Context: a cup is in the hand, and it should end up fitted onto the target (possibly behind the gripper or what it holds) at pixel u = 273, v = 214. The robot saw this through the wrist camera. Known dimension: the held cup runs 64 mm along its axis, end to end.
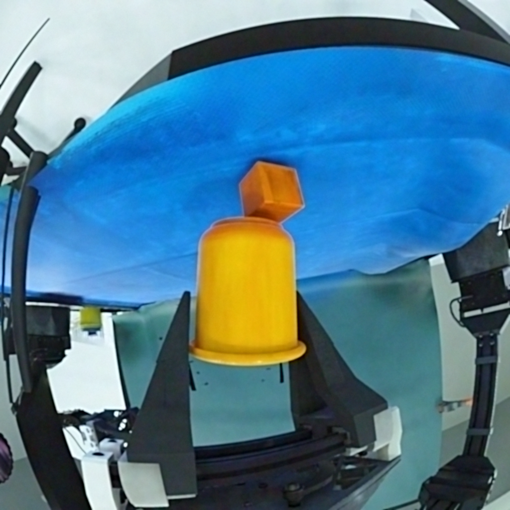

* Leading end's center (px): [246, 228]
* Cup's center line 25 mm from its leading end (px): [246, 275]
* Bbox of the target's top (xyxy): [243, 201, 305, 223]
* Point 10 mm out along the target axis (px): [277, 230]
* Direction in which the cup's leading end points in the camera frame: [0.01, -0.98, 0.17]
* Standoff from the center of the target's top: 7.0 mm
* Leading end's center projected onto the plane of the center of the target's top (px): [245, 216]
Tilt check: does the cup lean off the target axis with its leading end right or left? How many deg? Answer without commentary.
8.9° right
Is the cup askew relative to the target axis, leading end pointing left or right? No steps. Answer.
Right
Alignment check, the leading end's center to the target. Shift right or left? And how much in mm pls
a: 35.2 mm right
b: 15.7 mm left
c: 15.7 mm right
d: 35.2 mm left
c
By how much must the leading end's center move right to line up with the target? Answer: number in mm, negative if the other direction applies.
15.7
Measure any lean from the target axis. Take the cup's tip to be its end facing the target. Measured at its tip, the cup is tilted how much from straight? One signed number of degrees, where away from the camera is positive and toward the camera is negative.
-3.3°
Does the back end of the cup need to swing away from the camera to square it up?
No
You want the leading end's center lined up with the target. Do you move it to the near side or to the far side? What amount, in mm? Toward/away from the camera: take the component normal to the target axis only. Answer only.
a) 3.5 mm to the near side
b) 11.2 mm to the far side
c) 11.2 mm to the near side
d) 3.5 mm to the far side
d
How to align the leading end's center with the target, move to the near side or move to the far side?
Far side
